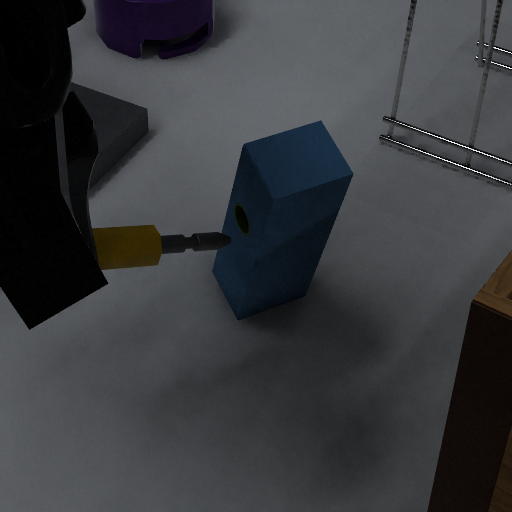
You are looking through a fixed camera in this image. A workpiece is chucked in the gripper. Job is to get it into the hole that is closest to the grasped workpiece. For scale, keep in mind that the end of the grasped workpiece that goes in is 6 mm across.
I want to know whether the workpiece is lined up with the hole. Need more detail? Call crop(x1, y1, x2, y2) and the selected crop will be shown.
crop(150, 160, 300, 310)
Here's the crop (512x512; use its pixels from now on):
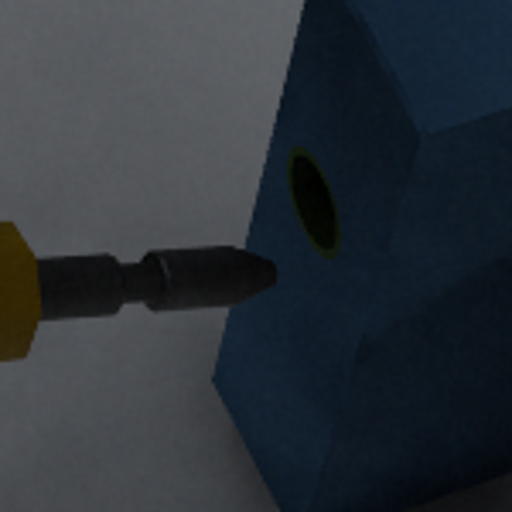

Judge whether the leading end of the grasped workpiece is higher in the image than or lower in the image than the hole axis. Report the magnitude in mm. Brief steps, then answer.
Leading end at (273, 273), hole at (313, 202)
Gap along the axis ≈ 8.7 mm
Pushed straight in, it lands at (351, 246)
Its miss has a component of 53.6 px down in the image
Scale that way ≈ 10.05 px/mm
Offset = 53.6 / 10.05 = 5.3 mm
Answer: Lower, 5.3 mm

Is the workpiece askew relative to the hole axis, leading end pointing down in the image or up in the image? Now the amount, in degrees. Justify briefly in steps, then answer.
Leading end at (273, 273)
20 mm back along its center line: (95, 285)
If it were straight, that would be at (87, 335)
The difference has a component of 44.5 px up in the image
At about 10.44 px/mm, that's 44.5 / 10.44 = 4.3 mm
Its tail end leans asin(4.3 / 20) = 12° that way, so its leading end points down in the image
Answer: Down, 12°

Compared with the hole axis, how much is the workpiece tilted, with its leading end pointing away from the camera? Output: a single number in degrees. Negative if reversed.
13

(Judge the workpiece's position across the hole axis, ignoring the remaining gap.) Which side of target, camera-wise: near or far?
Near.

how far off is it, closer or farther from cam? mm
closer, 6.2 mm
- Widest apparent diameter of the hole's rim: 100 px
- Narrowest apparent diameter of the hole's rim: 34 px
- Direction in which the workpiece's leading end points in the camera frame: [0.83, -0.07, 0.55]
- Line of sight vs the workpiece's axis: 58°
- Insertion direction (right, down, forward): [0.89, -0.30, 0.35]
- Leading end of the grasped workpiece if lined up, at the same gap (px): (236, 228)
